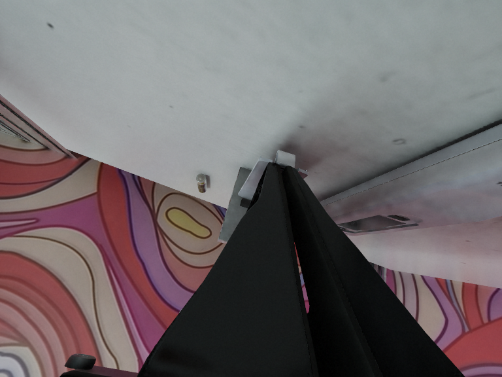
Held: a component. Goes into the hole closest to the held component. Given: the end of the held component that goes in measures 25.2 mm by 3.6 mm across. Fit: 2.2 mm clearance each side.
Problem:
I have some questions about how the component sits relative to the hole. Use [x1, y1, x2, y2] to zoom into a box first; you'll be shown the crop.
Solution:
[220, 130, 320, 230]
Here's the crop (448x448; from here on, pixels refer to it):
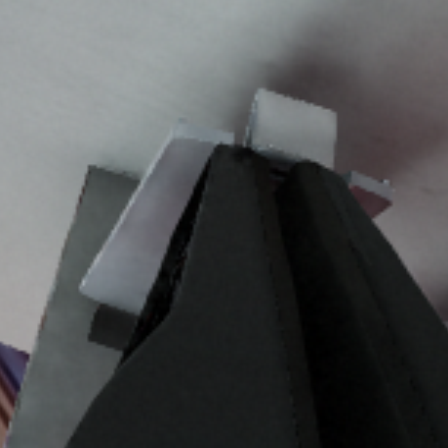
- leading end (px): (147, 310)
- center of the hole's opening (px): (171, 344)
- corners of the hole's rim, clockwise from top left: (98, 299), (254, 346), (245, 389), (86, 342)
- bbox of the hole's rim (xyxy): [86, 299, 254, 389]
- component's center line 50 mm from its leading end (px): (251, 199)
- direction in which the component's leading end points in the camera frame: [-0.23, 0.31, 0.92]
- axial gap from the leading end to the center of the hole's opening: 6.4 mm
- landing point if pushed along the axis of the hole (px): (140, 319)
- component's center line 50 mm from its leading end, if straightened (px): (230, 209)
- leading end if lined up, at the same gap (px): (180, 337)
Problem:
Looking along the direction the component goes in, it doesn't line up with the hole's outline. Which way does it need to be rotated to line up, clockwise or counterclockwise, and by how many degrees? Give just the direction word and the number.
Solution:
clockwise 2.5
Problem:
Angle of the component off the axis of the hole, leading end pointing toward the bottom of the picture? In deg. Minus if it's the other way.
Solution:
1.7
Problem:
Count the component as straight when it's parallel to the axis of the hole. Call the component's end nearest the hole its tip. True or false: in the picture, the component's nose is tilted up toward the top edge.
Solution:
False
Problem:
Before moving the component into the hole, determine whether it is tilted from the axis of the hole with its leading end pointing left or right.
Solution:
left
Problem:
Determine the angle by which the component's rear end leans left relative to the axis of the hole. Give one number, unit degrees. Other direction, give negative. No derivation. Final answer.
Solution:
-2.9
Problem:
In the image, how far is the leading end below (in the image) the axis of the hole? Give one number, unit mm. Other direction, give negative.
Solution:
-4.3
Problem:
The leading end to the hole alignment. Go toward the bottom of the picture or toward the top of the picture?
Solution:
down
